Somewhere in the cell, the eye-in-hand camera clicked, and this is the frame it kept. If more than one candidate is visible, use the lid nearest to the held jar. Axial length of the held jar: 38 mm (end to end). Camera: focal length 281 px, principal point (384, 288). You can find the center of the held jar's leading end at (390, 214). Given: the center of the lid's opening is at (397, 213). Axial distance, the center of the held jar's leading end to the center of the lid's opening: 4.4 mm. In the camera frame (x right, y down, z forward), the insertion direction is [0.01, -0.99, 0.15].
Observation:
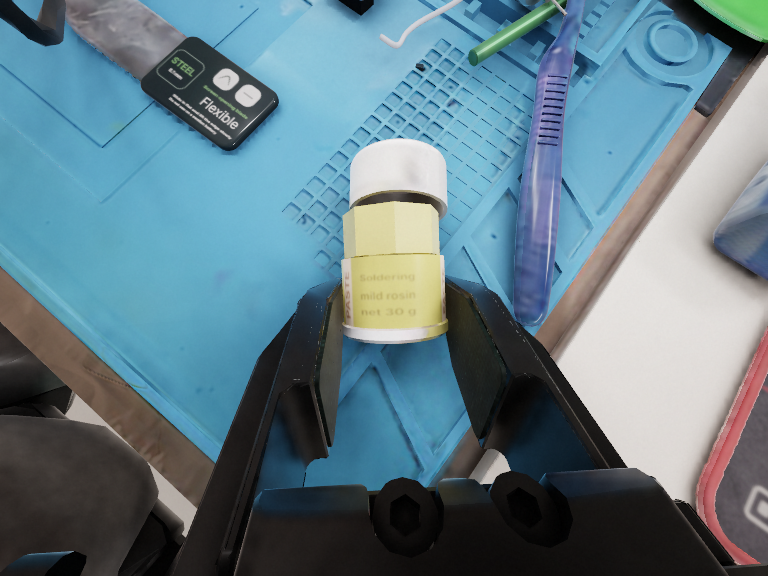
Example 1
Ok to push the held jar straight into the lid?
No. Swing the held jar's rear end 2 degrees to the left and 11 degrees nearer to the camera, pivoting on its leading end. Shift the held jar 2.5 mm to the right and 9.8 mm further from the camera. Then push it straight in.

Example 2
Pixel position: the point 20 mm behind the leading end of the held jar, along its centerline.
(393, 276)

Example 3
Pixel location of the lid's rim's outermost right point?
(443, 213)

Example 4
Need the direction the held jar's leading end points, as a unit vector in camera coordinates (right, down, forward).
[-0.04, -1.00, -0.04]

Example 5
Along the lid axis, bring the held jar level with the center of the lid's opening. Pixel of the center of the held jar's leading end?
(390, 201)

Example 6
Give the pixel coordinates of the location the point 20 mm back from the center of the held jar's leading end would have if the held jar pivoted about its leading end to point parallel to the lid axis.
(390, 275)
